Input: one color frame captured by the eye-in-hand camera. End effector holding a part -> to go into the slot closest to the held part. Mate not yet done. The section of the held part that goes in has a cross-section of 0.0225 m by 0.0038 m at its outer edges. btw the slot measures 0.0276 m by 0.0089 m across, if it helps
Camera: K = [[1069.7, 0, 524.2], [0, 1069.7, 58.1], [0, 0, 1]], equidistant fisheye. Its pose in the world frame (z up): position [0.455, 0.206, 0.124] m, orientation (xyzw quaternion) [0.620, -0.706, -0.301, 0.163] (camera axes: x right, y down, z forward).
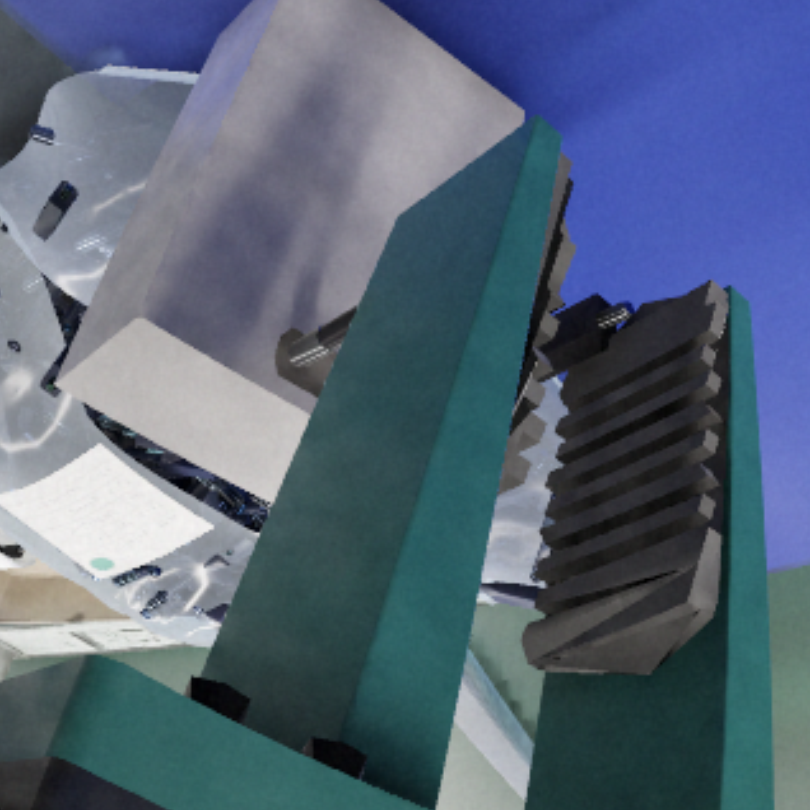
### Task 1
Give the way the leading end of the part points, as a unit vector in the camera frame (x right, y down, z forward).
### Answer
[-0.68, 0.51, 0.53]

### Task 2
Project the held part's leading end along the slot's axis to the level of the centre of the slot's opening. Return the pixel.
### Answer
(333, 397)

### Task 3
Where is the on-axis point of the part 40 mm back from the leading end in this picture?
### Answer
(525, 294)

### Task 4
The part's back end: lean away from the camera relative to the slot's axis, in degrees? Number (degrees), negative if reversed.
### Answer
1

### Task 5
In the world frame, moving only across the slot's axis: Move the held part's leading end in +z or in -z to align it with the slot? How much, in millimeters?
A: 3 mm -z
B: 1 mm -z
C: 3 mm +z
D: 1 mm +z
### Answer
A

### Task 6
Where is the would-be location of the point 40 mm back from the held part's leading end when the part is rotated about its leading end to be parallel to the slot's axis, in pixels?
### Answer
(523, 295)

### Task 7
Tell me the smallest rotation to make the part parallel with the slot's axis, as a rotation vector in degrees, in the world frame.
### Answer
[0, 0, 0]

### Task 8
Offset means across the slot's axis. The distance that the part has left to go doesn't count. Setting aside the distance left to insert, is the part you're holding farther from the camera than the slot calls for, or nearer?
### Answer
Nearer

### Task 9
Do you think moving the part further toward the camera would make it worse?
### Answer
Yes

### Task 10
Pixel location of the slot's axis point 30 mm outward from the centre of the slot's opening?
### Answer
(476, 321)

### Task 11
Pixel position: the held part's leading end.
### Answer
(343, 391)

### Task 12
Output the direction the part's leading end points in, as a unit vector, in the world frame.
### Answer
[-0.59, 0.80, 0.01]

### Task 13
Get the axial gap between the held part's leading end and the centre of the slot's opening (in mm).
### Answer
3 mm

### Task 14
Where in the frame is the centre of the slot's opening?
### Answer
(350, 388)

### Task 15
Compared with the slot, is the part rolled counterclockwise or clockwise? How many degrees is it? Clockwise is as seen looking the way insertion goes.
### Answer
clockwise, 6°

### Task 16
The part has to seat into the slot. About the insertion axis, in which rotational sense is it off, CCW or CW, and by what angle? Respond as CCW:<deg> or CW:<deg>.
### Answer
CW:6

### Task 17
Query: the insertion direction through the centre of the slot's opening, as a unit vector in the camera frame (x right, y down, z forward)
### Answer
[-0.67, 0.51, 0.54]
